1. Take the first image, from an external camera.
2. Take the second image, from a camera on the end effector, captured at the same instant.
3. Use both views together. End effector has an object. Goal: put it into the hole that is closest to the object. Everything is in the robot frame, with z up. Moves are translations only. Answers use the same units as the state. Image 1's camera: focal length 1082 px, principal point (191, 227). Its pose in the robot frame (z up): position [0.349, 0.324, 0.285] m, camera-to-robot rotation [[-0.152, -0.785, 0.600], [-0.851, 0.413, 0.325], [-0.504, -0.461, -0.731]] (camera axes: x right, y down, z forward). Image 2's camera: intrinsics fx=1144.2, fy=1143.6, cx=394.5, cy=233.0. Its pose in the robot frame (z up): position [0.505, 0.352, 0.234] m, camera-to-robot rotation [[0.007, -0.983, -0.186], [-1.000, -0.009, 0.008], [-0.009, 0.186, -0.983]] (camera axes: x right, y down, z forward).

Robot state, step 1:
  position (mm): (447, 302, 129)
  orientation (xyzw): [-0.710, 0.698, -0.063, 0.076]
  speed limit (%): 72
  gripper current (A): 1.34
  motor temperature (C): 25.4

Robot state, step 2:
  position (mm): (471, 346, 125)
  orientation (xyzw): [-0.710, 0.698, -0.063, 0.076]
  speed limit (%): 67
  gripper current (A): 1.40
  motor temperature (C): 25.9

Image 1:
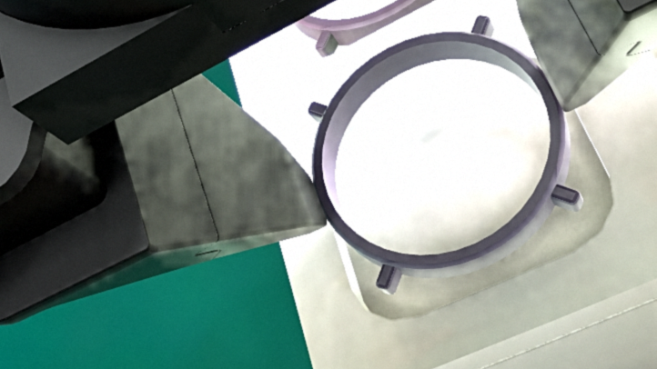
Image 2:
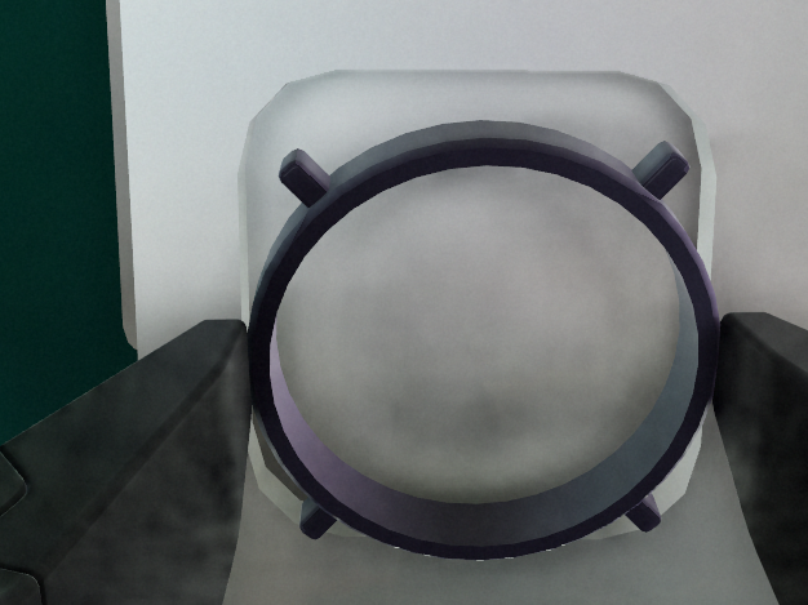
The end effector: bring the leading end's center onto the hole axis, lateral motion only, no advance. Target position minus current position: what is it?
(1, 0, 0)
